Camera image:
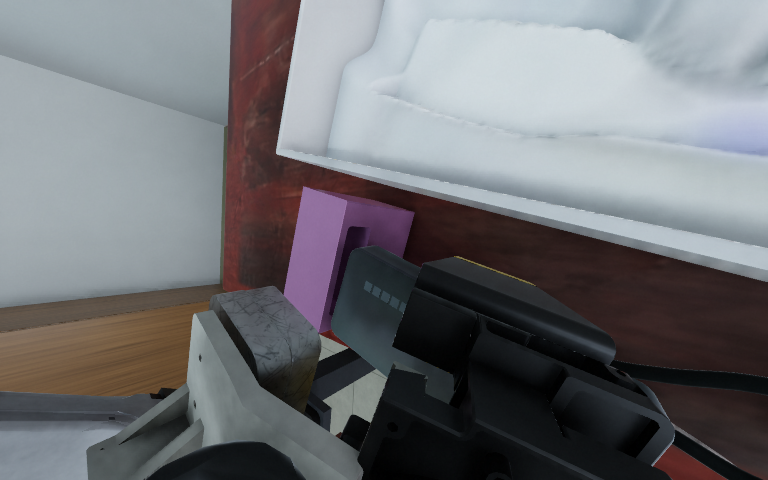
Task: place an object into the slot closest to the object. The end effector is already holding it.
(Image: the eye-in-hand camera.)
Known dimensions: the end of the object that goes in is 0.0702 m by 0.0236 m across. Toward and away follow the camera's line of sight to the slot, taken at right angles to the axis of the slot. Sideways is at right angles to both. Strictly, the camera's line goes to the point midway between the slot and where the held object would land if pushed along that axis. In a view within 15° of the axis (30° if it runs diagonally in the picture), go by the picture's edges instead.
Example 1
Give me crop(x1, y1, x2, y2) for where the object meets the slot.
crop(260, 190, 440, 370)
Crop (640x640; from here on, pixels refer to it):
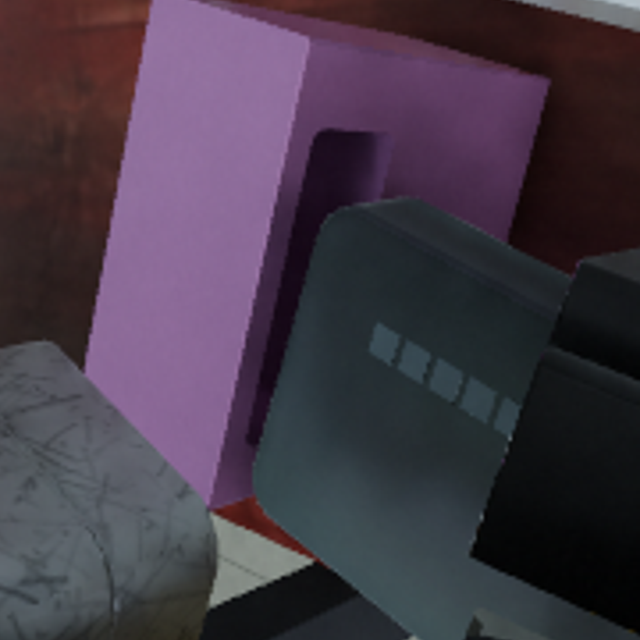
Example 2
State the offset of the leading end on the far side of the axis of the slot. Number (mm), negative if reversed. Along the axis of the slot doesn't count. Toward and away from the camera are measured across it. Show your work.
Leading end at (317, 341), slot at (320, 289)
Gap along the axis ≈ 7.2 mm
Pushed straight in, it lands at (294, 327)
Its miss has a component of 2.4 px towards the camera
Scale that way ≈ 3.05 px/mm
Offset = 2.4 / 3.05 = 0.8 mm
So: -0.8
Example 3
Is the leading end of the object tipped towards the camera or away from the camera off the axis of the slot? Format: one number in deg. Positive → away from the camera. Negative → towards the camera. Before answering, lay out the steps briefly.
Leading end at (317, 341)
30 mm back along its center line: (429, 415)
If it were straight, that would be at (421, 406)
The difference has a component of 12.6 px away from the camera
At about 2.75 px/mm, that's 12.6 / 2.75 = 4.6 mm
Its rear end leans asin(4.6 / 30) = 9° that way, so its leading end points towards the camera
So: -9
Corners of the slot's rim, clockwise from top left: (314, 128), (396, 133), (326, 426), (242, 449)
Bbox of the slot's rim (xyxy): [242, 128, 396, 449]
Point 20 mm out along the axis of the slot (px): (385, 326)
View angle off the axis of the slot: 49°
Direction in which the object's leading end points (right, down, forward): [-0.79, -0.39, 0.48]
